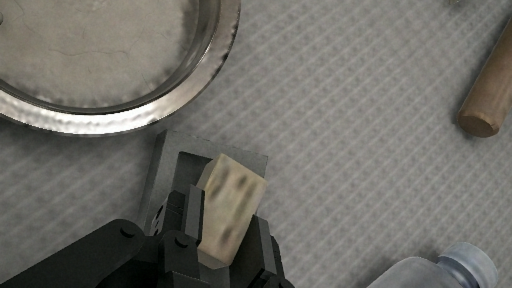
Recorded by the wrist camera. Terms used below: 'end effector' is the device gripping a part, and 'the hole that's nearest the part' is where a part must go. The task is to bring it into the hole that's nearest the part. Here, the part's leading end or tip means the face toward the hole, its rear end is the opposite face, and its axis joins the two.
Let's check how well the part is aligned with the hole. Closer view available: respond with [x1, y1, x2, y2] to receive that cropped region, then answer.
[90, 68, 310, 288]
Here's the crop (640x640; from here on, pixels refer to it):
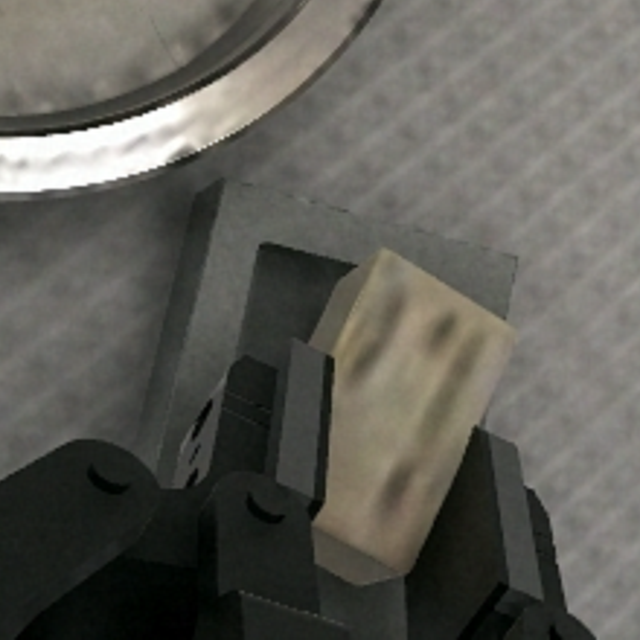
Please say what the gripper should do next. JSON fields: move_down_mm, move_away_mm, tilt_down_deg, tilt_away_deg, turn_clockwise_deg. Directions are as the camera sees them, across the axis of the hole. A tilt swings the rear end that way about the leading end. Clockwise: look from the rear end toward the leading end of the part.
{"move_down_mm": -6.0, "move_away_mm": -4.2, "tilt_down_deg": 13, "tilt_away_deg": -4, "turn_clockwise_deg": -17}
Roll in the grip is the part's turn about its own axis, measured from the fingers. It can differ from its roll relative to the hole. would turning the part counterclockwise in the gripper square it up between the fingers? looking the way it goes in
yes
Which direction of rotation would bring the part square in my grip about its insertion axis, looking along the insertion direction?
Counterclockwise
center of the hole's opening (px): [308, 388]
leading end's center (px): [353, 430]
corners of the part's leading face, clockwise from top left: [340, 276], [472, 357], [368, 595], [219, 513]
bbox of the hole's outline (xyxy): [197, 239, 411, 536]
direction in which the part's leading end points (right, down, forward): [-0.45, 0.31, 0.84]
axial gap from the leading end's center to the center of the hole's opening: 12.5 mm
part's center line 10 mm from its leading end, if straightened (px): [373, 433]
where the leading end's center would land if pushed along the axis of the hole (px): [330, 428]
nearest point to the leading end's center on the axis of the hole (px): [330, 389]
